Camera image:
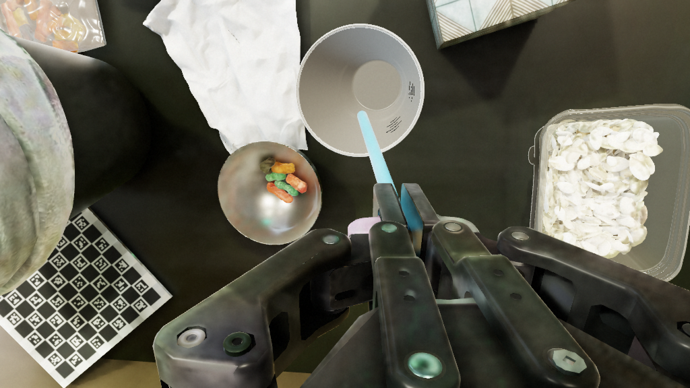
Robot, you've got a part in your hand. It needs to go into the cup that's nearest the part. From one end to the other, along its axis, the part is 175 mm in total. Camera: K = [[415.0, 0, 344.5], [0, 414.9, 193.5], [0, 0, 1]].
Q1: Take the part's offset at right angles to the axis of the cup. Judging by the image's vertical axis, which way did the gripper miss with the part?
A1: Down
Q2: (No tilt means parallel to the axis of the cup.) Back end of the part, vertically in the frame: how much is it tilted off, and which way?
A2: 10.5°, down
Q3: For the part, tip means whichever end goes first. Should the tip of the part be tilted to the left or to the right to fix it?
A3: The tip should be tilted to the right.
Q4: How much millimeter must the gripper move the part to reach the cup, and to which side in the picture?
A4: 5.4 mm to the left
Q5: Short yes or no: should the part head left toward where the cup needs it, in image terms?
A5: Yes
